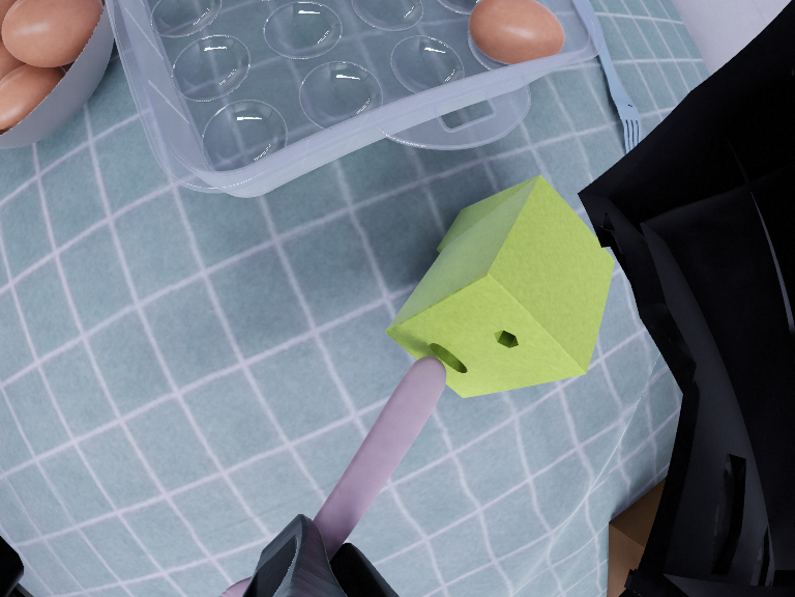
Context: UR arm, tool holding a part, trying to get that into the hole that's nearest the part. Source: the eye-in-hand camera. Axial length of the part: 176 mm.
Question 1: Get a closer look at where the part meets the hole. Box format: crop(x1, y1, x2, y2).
crop(300, 250, 520, 470)
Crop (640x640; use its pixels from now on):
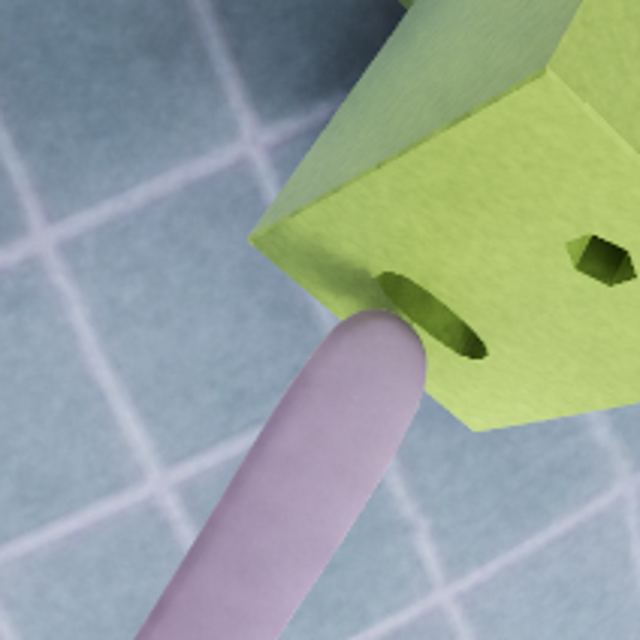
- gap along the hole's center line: 0.3 cm
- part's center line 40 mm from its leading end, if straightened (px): (242, 580)
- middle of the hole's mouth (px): (433, 316)
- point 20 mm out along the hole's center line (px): (360, 440)
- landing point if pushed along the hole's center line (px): (412, 305)
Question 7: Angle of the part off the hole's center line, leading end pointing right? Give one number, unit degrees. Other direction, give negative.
1
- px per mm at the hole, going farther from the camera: 3.5
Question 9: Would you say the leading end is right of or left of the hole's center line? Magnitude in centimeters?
left, 0.3 cm
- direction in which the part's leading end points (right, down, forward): [0.52, -0.69, 0.50]
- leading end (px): (403, 320)
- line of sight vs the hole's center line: 62°
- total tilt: 1°
